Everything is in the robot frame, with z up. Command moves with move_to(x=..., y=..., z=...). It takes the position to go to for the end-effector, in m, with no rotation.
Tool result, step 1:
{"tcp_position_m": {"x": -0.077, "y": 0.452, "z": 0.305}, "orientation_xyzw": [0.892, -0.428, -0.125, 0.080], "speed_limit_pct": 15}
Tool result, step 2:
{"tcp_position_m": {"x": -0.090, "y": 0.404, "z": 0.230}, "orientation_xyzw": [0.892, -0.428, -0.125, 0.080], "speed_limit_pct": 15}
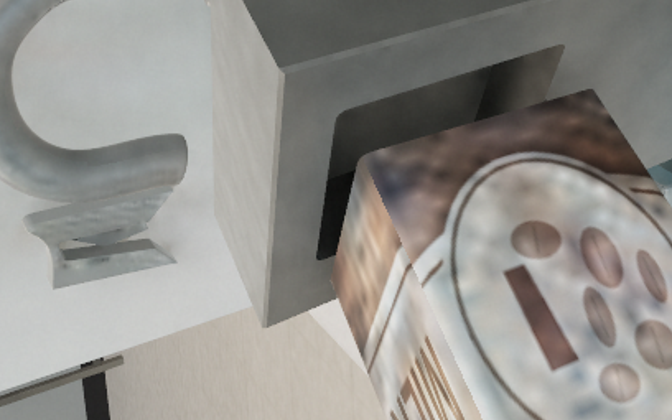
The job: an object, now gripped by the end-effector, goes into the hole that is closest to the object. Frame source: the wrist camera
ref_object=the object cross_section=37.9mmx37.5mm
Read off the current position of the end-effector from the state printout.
{"x": -0.090, "y": 0.404, "z": 0.230}

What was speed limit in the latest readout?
15%

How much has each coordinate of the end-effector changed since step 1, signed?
{"x": -0.013, "y": -0.048, "z": -0.075}
